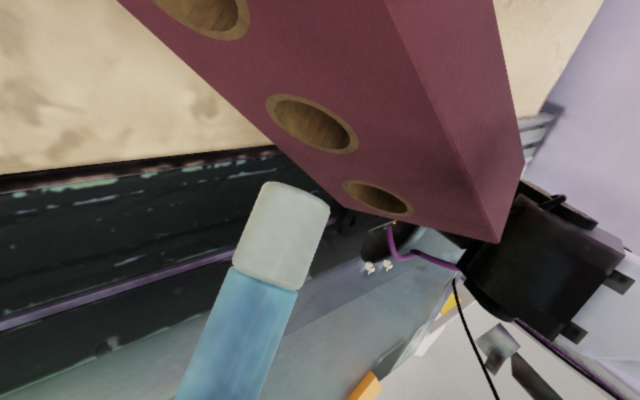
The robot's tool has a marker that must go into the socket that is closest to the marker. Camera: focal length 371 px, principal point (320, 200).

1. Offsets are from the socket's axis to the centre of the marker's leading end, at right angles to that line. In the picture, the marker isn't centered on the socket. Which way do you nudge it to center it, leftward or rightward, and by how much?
Leftward, 5.0 mm

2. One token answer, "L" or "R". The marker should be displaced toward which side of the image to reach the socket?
L

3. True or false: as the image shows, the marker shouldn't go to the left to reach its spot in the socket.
False

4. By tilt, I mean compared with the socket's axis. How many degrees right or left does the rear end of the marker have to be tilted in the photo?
3.8° left.

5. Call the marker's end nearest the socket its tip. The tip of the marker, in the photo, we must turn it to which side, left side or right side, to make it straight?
right

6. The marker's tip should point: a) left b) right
b

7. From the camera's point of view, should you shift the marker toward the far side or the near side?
The near side

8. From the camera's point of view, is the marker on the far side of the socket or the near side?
The far side

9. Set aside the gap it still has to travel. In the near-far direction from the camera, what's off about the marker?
It's too far from the camera.

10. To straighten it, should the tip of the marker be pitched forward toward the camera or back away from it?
The tip should be pitched back away from the camera.
